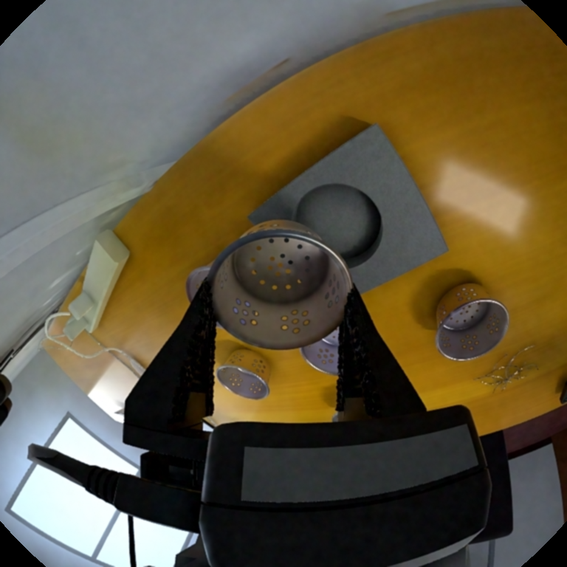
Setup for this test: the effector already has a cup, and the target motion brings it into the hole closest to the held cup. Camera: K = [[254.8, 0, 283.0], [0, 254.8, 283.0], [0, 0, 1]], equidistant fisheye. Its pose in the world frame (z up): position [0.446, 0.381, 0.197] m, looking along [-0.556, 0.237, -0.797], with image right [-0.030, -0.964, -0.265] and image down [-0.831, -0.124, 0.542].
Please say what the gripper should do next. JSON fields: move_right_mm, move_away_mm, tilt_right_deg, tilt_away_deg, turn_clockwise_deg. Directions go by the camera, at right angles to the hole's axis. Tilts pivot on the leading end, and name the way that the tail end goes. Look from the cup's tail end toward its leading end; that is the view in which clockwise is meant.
{"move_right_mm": 24.3, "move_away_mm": -22.4, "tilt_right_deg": -14, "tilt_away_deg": 5, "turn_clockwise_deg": 0}
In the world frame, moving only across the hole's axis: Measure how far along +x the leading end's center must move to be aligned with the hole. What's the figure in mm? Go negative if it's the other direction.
13
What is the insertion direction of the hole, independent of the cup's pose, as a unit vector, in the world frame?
[0.00, 0.00, -1.00]
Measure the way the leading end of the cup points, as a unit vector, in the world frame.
[0.00, 0.26, -0.96]
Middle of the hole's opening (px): [336, 229]
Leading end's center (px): [280, 264]
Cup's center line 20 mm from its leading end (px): [279, 282]
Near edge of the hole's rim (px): [355, 187]
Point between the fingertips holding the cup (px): [279, 282]
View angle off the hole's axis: 22°
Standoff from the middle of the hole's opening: 34 mm
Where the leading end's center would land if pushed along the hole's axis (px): [293, 242]
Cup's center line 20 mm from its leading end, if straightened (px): [270, 282]
